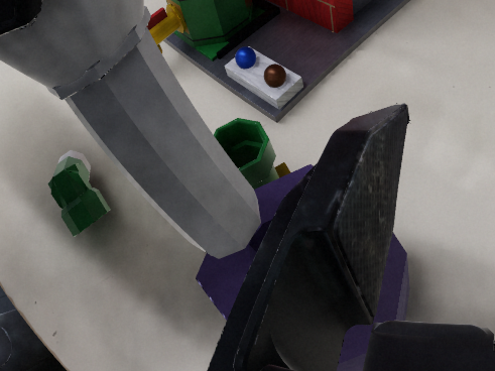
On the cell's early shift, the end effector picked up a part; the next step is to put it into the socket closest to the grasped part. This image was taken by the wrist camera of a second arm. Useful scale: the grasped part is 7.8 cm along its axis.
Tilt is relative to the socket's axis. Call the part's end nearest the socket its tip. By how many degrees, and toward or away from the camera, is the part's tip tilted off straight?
5 degrees, away from the camera.
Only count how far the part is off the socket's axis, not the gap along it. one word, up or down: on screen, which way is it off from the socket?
down
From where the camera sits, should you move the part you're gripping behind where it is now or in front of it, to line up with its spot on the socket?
Behind
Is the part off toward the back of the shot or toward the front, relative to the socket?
Toward the front
